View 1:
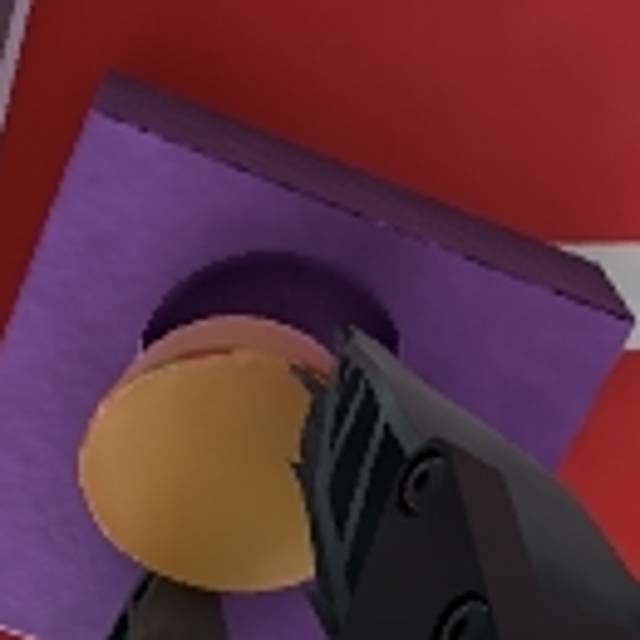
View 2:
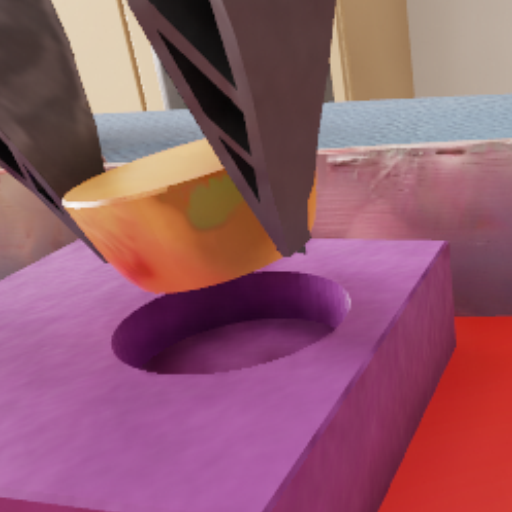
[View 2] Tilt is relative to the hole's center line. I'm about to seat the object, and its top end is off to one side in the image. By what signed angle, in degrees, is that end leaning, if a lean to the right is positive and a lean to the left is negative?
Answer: -8°
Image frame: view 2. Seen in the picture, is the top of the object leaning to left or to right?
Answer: left
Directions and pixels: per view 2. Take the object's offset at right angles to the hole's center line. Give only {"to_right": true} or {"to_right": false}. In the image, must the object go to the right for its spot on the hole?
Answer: {"to_right": false}
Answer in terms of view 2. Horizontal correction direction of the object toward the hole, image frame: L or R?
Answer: L
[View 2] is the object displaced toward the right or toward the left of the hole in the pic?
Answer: toward the right
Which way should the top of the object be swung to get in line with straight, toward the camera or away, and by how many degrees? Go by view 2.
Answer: Toward the camera, 4°
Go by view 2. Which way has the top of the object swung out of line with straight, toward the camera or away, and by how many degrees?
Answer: Away from the camera, 4°
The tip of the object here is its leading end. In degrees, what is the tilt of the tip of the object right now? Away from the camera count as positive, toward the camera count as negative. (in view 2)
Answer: -4°
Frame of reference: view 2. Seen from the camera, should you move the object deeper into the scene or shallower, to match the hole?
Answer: Shallower
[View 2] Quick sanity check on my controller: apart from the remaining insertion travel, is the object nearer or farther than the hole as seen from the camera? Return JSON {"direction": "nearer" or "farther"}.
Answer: {"direction": "farther"}
